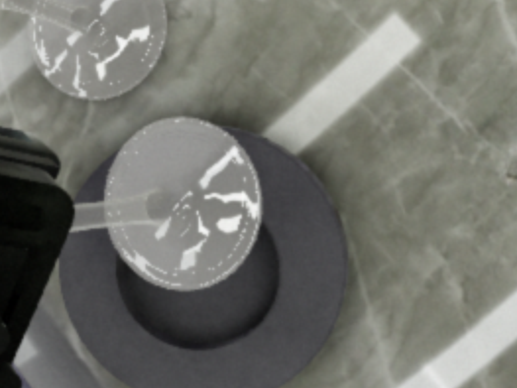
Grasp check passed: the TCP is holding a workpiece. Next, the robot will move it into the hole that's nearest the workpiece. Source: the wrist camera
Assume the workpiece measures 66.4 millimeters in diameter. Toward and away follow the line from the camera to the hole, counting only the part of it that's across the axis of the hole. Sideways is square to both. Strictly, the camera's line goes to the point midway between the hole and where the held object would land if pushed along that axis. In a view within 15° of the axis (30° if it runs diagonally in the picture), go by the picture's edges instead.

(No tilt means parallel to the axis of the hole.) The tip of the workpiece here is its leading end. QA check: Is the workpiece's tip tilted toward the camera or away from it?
The tip is tilted 11° toward the camera.
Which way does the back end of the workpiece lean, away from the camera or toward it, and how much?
Away from the camera, 11 degrees.
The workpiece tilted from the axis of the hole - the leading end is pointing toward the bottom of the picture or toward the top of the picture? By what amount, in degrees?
Down, 8 degrees
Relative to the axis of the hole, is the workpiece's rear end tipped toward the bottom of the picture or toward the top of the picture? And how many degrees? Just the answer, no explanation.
Up, 8 degrees
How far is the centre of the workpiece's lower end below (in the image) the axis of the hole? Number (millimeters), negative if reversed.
-26.3
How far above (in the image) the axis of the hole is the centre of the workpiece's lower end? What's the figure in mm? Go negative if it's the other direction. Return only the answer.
26.3
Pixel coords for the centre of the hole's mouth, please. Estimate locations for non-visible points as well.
(195, 271)
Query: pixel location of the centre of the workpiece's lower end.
(181, 204)
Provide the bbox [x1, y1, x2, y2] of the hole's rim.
[115, 189, 279, 349]
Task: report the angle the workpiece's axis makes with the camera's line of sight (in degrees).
28 degrees
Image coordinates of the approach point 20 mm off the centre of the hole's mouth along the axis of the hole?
(182, 280)
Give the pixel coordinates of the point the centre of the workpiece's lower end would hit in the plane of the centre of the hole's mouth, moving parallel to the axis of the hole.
(195, 198)
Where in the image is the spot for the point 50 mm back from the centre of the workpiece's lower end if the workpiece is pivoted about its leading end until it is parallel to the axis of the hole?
(139, 219)
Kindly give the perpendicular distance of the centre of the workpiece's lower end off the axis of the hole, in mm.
30.3 mm
